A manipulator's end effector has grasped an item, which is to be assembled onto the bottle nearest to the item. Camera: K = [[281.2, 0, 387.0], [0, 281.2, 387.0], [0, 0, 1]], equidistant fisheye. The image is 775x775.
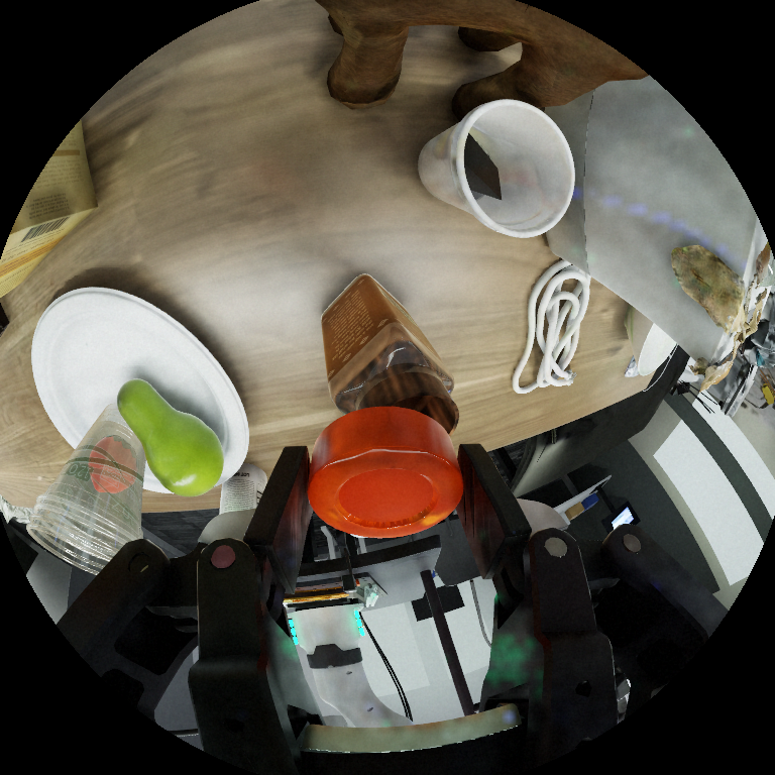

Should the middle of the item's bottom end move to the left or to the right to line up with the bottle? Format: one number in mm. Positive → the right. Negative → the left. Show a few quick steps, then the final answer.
Leading end at (383, 463), bottle at (412, 431)
Gap along the axis ≈ 14.3 mm
Pushed straight on, it lands at (374, 429)
Its miss has a component of 36.0 px to the left
Scale that way ≈ 2.83 px/mm
Offset = 36.0 / 2.83 = 12.7 mm
Answer: 12.7
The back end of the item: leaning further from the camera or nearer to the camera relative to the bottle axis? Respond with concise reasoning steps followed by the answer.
Leading end at (383, 463)
10 mm back along its center line: (385, 488)
If it were straight, that would be at (391, 490)
The difference has a component of 3.1 px nearer to the camera
At about 1.6 px/mm, that's 3.1 / 1.6 = 1.9 mm
Its back end leans asin(1.9 / 10) = 11° that way, so its leading end points further from the camera
Answer: Nearer
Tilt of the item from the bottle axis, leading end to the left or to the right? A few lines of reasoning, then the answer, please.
Leading end at (383, 463)
10 mm back along its center line: (385, 488)
If it were straight, that would be at (391, 490)
The difference has a component of 4.6 px to the left
At about 3.45 px/mm, that's 4.6 / 3.45 = 1.3 mm
Its back end leans asin(1.3 / 10) = 7° that way, so its leading end points to the right
Answer: Right
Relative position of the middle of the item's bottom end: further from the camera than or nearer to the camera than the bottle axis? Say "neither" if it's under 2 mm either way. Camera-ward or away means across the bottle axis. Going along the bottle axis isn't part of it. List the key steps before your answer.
Leading end at (383, 463), bottle at (412, 431)
Gap along the axis ≈ 14.3 mm
Pushed straight on, it lands at (374, 429)
Its miss has a component of 13.8 px nearer to the camera
Scale that way ≈ 1.76 px/mm
Offset = 13.8 / 1.76 = 7.8 mm
Answer: Nearer
